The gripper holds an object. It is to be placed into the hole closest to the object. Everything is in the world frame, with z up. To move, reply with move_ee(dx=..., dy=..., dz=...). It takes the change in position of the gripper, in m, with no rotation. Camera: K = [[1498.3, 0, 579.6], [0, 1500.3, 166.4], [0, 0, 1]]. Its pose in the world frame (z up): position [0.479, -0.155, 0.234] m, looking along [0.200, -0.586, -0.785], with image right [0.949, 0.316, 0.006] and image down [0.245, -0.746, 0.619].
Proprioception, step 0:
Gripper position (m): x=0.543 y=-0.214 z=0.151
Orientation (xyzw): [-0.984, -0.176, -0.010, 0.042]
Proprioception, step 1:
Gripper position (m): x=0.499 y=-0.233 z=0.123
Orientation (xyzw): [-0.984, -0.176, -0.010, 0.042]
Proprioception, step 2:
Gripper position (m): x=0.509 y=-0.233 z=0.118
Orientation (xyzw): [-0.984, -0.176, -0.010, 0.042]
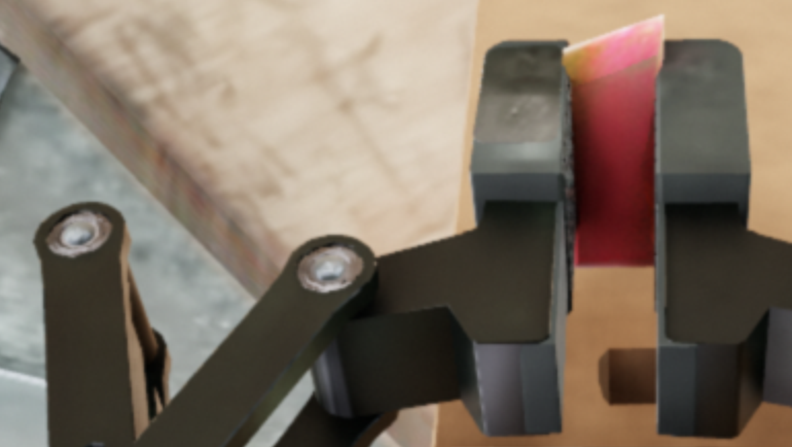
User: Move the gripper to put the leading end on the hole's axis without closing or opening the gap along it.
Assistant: move_ee(dx=0.004, dy=0.001, dz=0.004)
